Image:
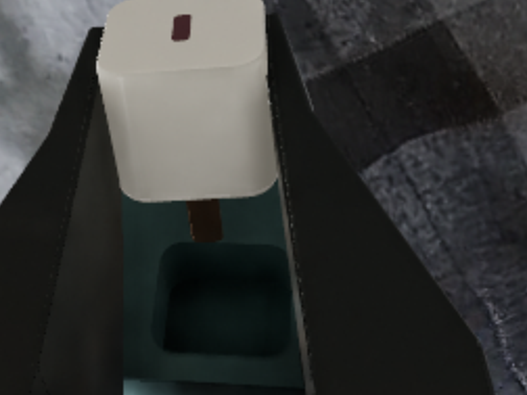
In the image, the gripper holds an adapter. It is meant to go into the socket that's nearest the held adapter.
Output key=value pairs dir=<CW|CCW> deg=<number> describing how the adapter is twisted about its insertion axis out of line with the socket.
dir=CCW deg=4

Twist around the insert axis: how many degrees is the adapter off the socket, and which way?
4°, counterclockwise

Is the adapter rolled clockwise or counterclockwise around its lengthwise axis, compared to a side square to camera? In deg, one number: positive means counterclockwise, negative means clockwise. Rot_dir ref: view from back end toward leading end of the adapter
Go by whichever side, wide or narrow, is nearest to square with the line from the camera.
-7

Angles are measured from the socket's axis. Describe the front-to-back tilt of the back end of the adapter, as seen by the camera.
Leaning away from the camera

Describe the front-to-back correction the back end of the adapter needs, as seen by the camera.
Leaning toward the camera

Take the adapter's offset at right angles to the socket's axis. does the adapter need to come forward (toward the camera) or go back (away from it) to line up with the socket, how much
forward, 8.1 mm

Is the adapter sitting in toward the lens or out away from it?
out

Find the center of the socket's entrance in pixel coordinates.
(222, 296)

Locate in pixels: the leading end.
(209, 217)

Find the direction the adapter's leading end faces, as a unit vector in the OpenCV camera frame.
[0.14, 0.85, 0.51]

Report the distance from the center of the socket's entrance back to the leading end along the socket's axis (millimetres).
17.4 mm
